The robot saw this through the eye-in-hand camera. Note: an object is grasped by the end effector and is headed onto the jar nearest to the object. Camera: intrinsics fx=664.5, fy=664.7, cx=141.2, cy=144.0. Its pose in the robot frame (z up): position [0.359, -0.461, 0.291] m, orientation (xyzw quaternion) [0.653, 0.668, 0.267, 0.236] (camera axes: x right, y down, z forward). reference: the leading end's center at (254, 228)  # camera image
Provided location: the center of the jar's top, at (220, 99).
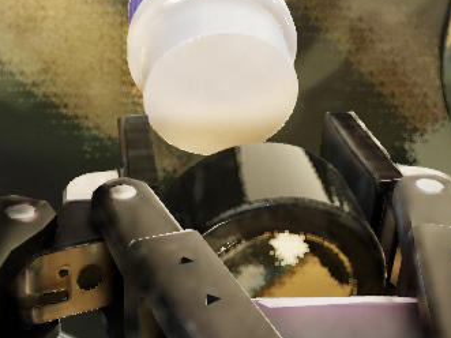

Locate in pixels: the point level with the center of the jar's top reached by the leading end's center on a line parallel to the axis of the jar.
(233, 130)

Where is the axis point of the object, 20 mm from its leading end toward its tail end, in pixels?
(273, 292)

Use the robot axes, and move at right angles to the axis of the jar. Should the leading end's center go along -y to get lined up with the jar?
Yes

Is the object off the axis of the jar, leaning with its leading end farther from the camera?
Yes

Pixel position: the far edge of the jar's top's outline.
(232, 154)

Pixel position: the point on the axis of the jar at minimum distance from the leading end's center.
(239, 197)

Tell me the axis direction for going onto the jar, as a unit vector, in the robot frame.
[0.00, 0.00, -1.00]

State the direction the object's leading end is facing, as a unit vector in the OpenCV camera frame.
[-0.04, -0.50, 0.86]

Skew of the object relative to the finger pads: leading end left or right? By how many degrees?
0°

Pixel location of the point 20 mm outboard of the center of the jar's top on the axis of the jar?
(231, 154)

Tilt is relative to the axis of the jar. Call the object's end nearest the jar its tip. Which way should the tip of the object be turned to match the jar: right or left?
Right

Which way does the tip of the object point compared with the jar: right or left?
Left

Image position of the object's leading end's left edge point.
(156, 250)

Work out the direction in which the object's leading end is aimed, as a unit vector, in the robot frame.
[0.20, 0.00, -0.98]

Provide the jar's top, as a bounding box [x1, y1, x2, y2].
[143, 32, 297, 156]

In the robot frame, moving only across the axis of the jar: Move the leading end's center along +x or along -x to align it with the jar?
-x

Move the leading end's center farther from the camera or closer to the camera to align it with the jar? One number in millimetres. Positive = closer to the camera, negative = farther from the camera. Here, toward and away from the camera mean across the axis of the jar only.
11

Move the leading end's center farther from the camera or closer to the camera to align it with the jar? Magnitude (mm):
Closer, 11 mm

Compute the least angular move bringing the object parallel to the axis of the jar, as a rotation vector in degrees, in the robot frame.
[0, 12, 0]
